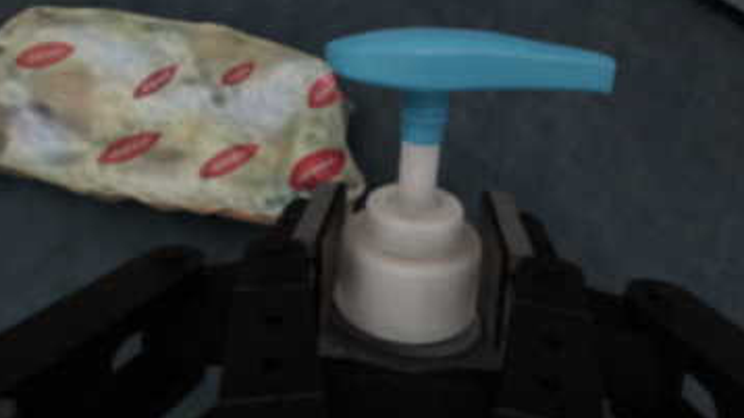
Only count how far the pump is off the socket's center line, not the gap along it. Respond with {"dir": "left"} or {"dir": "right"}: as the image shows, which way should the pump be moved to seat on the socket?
{"dir": "left"}
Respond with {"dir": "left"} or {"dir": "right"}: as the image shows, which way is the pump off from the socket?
{"dir": "right"}
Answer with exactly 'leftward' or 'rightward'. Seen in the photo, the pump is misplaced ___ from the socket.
rightward
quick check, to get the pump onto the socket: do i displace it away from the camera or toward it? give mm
away from the camera, 6.2 mm
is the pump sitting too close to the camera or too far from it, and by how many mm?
too close to the camera, 6.2 mm
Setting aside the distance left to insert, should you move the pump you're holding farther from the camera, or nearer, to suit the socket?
Farther
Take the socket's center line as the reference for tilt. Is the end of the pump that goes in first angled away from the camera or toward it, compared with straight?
away
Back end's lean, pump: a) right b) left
b
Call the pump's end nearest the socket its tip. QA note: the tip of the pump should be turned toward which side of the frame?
Left
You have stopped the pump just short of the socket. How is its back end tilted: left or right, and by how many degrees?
Left, 7°
